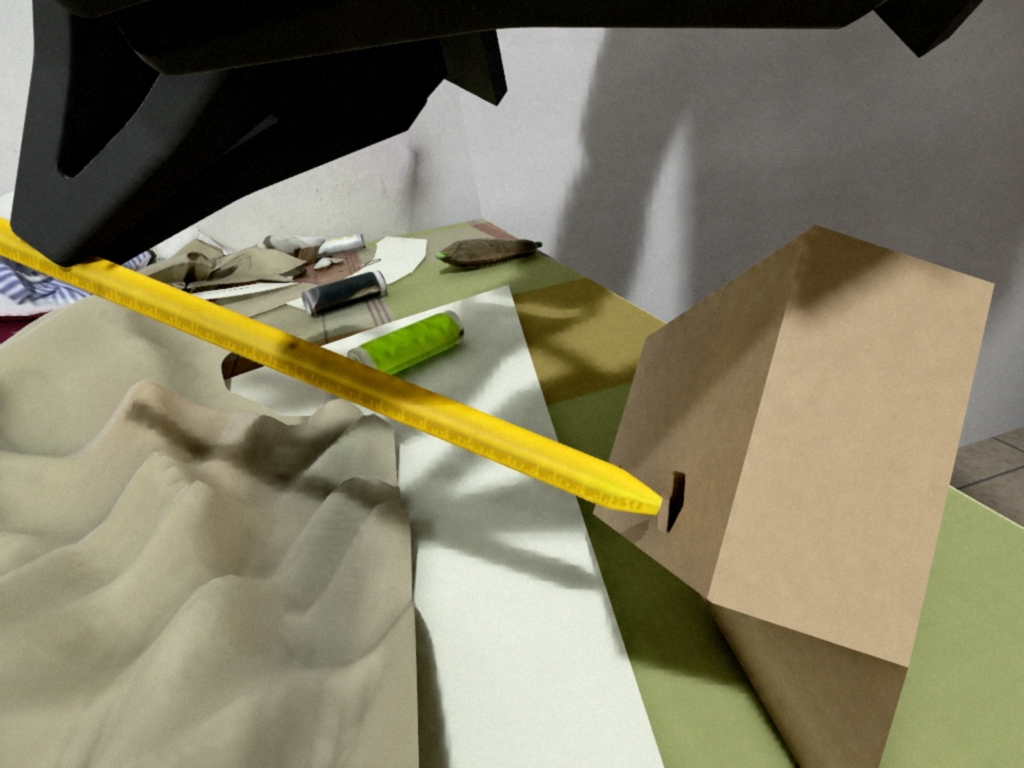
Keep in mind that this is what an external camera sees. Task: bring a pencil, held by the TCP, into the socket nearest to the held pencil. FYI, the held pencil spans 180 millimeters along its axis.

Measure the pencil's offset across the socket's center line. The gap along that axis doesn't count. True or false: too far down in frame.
True
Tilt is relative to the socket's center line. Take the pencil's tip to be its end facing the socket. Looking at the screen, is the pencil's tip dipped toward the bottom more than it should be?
Yes
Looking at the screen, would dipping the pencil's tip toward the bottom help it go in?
No
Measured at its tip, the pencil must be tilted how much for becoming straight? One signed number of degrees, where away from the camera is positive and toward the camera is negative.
+8°
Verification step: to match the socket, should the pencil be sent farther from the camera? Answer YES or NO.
YES
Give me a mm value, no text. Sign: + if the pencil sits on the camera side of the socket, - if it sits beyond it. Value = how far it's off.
1
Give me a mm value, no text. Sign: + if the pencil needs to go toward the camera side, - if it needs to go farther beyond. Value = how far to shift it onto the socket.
-1
